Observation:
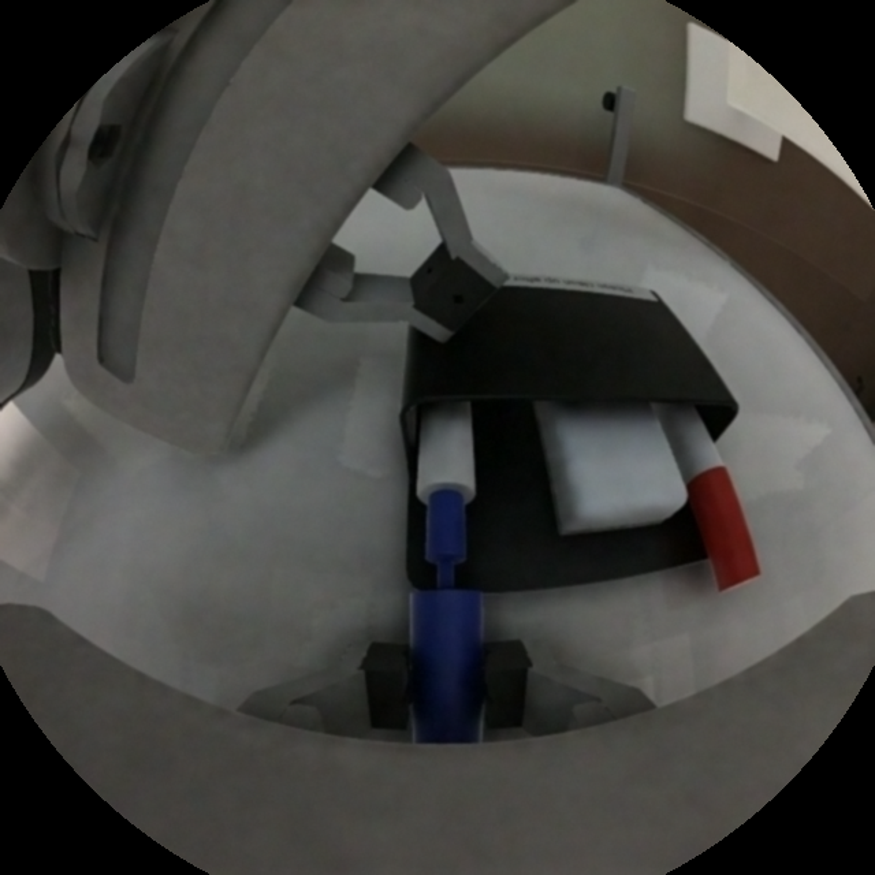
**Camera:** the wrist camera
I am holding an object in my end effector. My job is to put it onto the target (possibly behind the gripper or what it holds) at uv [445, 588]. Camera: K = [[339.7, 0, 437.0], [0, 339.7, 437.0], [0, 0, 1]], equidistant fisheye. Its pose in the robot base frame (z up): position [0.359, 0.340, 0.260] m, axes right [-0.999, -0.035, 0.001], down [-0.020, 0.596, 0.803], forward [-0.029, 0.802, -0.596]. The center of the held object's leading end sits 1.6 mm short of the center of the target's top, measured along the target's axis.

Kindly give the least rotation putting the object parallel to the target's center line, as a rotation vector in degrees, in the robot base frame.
[4, 0, 0]
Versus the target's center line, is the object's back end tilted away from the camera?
Yes
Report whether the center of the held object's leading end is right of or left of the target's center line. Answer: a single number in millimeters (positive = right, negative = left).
0.2
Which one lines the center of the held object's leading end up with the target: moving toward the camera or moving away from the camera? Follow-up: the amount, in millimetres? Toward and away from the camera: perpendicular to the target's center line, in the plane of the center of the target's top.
Away, 0.2 mm
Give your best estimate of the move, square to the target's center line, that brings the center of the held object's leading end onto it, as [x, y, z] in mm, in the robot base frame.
[0.1, 0.3, 0.0]
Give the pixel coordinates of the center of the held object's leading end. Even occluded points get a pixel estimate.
(446, 594)
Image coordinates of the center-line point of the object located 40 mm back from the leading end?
(447, 738)
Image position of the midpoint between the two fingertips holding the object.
(446, 663)
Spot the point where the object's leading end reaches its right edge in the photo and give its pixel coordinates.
(482, 593)
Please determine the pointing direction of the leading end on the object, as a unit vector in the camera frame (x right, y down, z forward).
[0.00, -0.84, 0.54]
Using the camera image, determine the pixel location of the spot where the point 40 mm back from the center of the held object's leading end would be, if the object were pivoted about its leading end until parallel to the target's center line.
(447, 741)
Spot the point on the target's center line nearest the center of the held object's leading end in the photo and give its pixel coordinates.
(445, 594)
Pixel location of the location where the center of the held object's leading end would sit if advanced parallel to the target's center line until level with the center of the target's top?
(446, 588)
